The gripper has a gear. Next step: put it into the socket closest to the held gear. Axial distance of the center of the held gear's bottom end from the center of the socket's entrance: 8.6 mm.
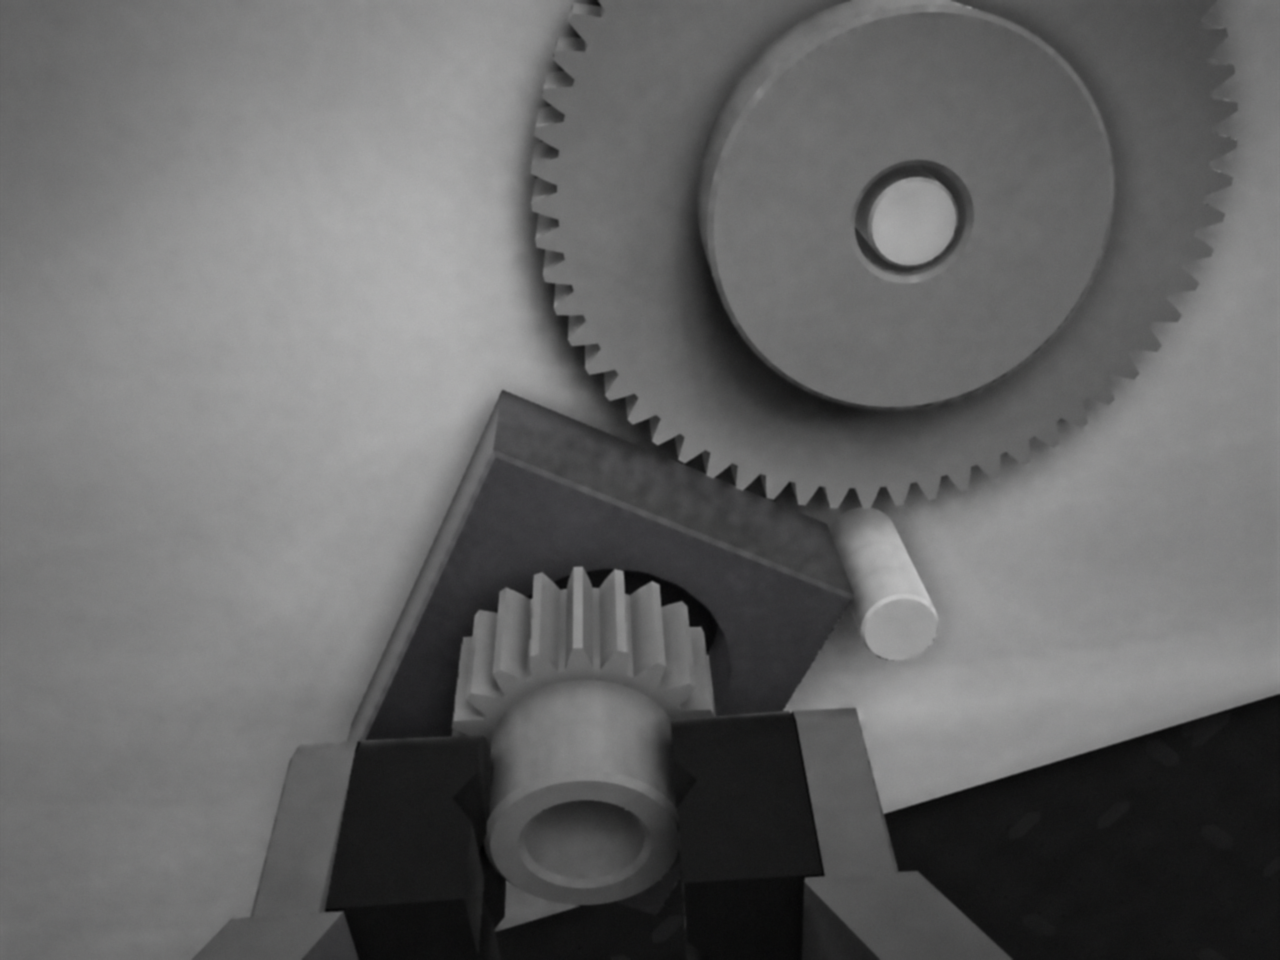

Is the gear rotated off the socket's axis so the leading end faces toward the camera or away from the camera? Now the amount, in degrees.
Toward, 9°

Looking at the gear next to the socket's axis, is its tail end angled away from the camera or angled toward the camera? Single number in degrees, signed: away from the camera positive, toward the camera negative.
9

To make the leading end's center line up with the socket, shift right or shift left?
Right

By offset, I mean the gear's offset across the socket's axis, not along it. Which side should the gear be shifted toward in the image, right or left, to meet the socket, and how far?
Right, 2.4 mm

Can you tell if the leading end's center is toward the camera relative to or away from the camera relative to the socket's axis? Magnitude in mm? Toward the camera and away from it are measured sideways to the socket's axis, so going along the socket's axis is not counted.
Toward, 7.2 mm

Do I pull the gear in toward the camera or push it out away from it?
Push it out away from the camera, 7.2 mm.

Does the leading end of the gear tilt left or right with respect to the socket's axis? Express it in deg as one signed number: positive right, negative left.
0

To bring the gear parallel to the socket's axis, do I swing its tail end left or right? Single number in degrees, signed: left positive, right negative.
0
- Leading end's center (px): [584, 663]
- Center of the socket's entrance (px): [610, 675]
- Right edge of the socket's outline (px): [731, 671]
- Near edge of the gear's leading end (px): [581, 566]
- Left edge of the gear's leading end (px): [459, 667]
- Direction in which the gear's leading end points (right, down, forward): [-0.04, -0.57, 0.82]
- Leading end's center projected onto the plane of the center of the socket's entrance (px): [584, 614]
